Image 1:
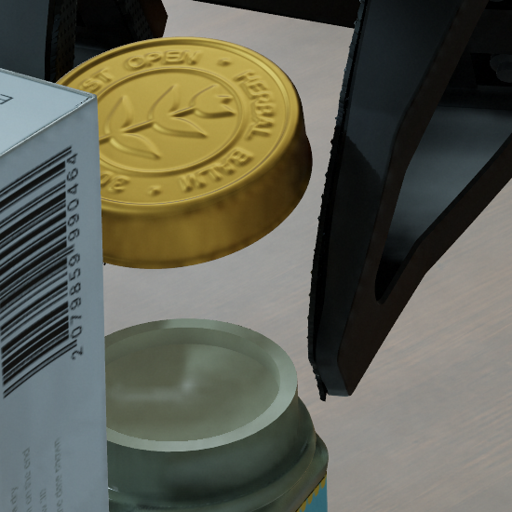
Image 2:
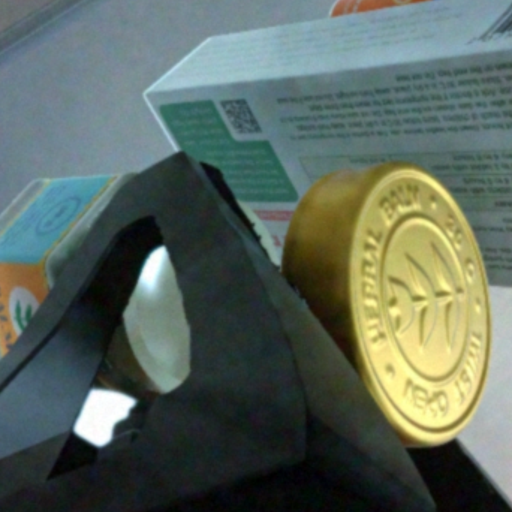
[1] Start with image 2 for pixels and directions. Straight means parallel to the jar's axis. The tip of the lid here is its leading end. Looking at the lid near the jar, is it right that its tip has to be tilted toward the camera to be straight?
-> No

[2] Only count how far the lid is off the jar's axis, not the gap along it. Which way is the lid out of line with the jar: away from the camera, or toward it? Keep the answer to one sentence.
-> It is out of line toward the camera.

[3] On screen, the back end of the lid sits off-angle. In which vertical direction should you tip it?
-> Down

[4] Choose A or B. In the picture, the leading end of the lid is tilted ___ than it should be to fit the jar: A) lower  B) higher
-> A
